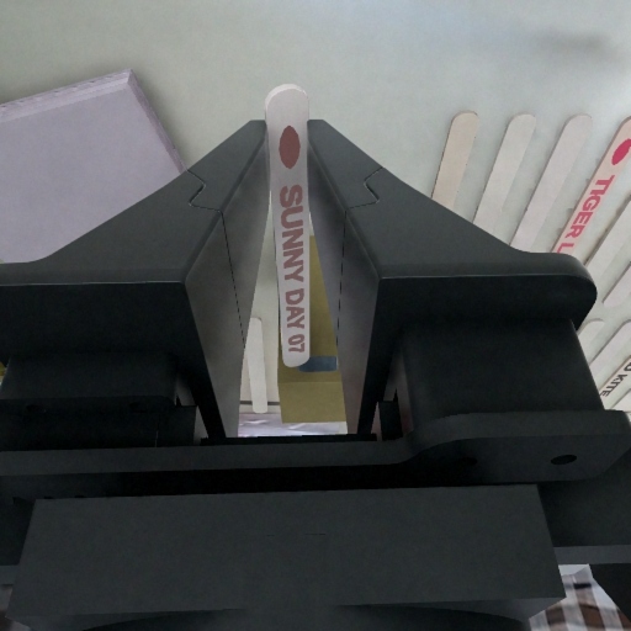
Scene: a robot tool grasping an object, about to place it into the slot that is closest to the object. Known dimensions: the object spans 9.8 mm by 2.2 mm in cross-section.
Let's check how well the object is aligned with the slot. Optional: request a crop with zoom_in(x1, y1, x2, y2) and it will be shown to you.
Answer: zoom_in(240, 290, 380, 430)
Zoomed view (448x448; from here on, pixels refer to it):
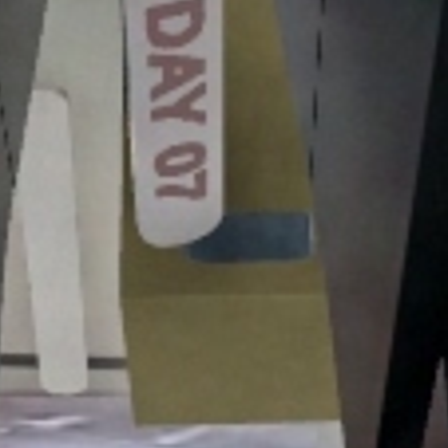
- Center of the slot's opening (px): (249, 237)
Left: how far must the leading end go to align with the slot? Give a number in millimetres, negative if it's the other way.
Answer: -8
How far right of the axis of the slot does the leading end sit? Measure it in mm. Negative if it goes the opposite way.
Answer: -8
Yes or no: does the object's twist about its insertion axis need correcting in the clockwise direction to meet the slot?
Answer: Yes
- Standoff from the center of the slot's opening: 0 mm
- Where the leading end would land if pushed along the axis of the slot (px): (180, 239)
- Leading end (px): (180, 237)
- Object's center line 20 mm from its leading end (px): (176, 140)
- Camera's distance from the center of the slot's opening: 21.4 cm
